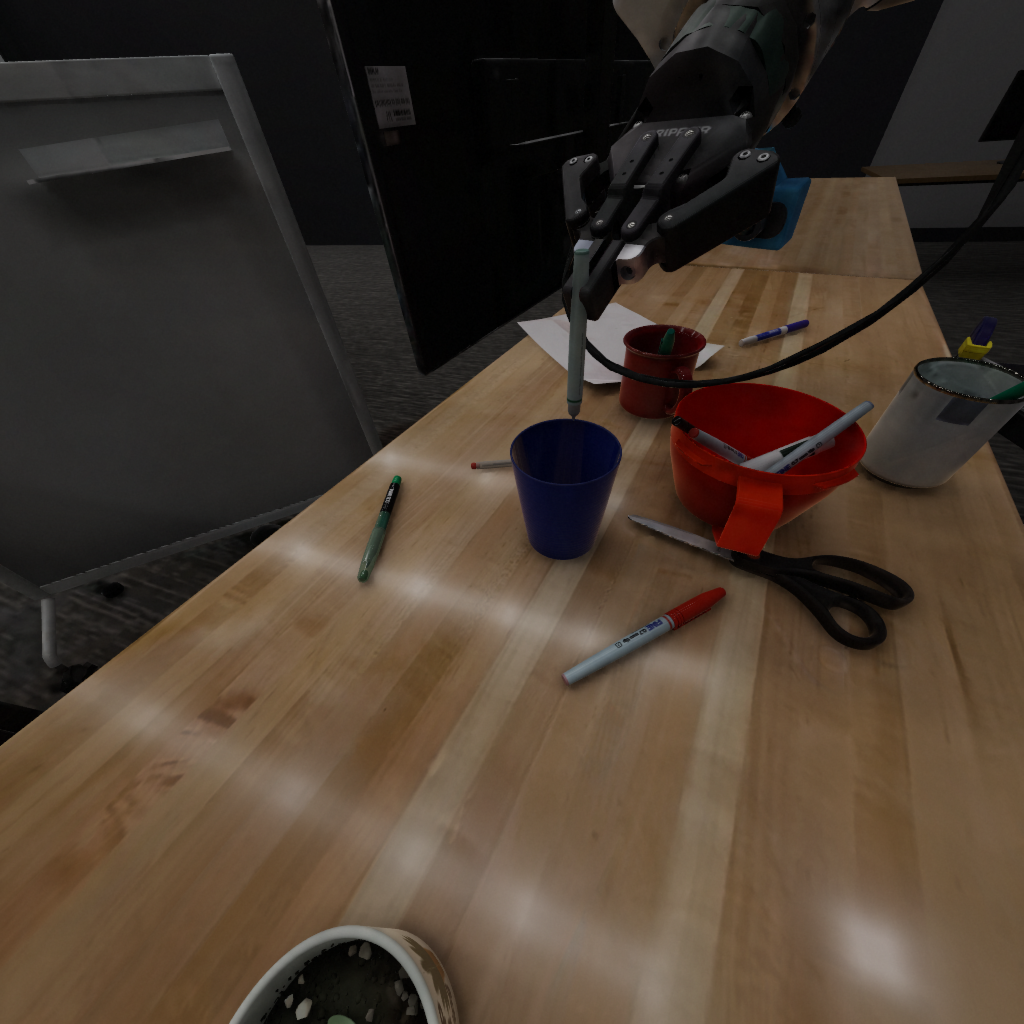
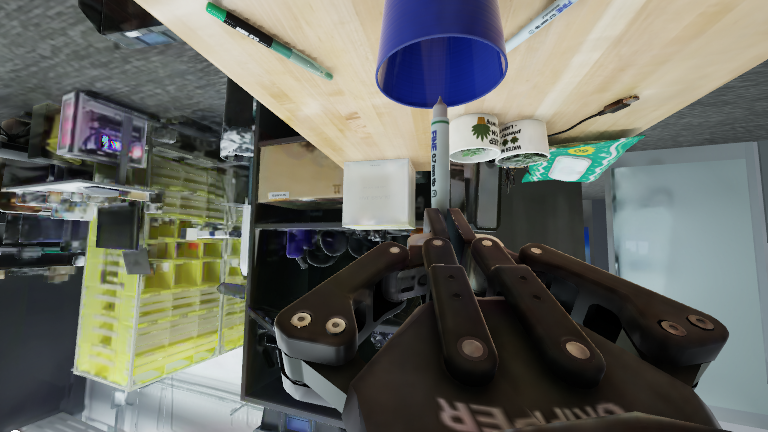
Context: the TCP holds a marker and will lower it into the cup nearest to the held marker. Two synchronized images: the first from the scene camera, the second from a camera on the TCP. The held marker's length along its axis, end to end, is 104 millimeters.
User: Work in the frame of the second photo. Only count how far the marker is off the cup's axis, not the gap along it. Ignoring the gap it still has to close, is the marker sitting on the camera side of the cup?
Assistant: Yes

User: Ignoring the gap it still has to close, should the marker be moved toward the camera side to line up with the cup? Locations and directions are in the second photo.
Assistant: No

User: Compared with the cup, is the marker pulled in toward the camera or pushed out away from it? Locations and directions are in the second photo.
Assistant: Pulled in
